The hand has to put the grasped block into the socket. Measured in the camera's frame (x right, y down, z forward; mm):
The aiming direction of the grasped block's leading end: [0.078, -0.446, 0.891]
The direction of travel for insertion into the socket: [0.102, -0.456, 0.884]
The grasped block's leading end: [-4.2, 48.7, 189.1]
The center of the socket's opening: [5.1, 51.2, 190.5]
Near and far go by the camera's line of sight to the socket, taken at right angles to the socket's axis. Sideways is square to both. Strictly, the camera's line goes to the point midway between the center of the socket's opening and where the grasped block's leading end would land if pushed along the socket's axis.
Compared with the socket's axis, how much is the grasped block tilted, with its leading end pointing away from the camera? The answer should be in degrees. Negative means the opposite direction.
0.8
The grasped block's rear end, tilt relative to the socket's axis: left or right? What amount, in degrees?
Right, 1.3°
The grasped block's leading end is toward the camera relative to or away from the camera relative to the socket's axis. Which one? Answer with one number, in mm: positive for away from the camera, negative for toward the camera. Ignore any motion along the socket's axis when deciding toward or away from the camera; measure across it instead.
-1.8
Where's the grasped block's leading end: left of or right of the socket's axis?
Left
